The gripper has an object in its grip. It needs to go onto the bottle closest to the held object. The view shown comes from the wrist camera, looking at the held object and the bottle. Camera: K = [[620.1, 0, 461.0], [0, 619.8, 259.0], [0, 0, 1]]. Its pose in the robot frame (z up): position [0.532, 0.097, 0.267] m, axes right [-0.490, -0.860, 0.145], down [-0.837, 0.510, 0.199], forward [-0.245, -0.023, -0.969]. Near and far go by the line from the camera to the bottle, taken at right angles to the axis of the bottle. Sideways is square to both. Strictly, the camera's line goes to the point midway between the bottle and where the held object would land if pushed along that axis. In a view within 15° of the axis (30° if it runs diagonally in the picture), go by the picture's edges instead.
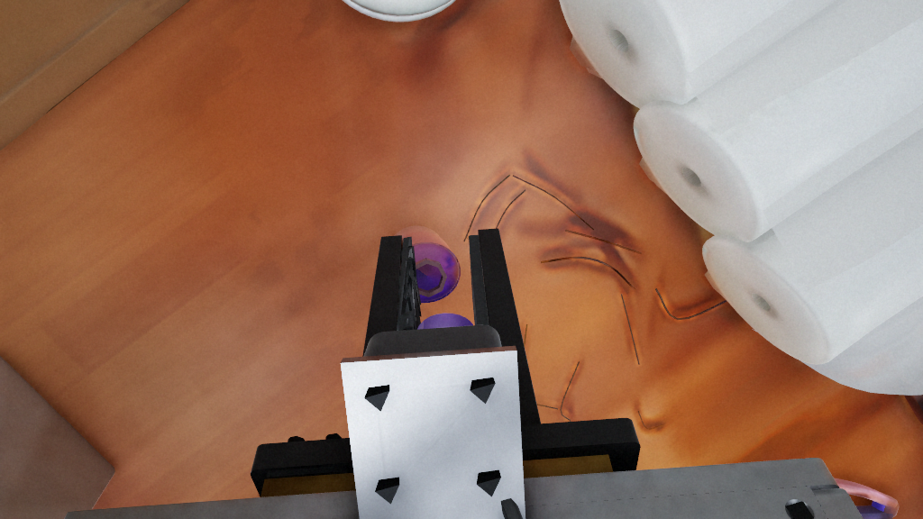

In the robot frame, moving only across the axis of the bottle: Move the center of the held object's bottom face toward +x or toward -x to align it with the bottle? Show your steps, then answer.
Move to the right ≈ 0.8 mm, along [-0.16, -0.99, 0.00]
Move further from the camera ≈ -8.1 mm, along [-0.99, 0.16, 0.00]
x: 0.8 × -0.16 + -8.1 × -0.99 = 7.9 mm
Answer: +x
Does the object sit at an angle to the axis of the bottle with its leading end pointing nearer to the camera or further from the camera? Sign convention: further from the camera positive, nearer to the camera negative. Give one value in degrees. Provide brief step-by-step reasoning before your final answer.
Leading end at [446, 331]
10 mm back along its center line: [446, 355]
If it were straight, that would be at [450, 342]
The difference has a component of 12.0 px further from the camera
At about 3.29 px/mm, that's 12.0 / 3.29 = 3.6 mm
Its back end leans asin(3.6 / 10) = 21° that way, so its leading end points nearer to the camera
Answer: -21
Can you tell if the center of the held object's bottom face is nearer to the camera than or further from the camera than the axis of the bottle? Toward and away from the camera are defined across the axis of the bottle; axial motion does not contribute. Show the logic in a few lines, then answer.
Leading end at [446, 331], bottle at [428, 278]
Gap along the axis ≈ 35.9 mm
Pushed straight on, it lands at [433, 300]
Its miss has a component of 22.0 px further from the camera
Scale that way ≈ 2.71 px/mm
Offset = 22.0 / 2.71 = 8.1 mm
Answer: Further
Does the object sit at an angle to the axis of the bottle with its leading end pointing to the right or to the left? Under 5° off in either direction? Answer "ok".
Right
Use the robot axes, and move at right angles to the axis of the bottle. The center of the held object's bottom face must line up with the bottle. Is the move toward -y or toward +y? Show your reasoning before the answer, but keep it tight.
Move to the right ≈ 0.8 mm, along [-0.16, -0.99, 0.00]
Move further from the camera ≈ -8.1 mm, along [-0.99, 0.16, 0.00]
y: 0.8 × -0.99 + -8.1 × 0.16 = -2.1 mm
Answer: -y
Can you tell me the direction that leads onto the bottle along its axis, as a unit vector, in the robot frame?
[0.00, 0.00, -1.00]
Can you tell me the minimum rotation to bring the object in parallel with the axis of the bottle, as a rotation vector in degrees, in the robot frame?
[17, 19, 0]
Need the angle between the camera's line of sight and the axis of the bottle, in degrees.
14°
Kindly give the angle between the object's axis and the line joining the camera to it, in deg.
43°
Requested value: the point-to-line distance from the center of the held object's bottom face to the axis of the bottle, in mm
8.2 mm
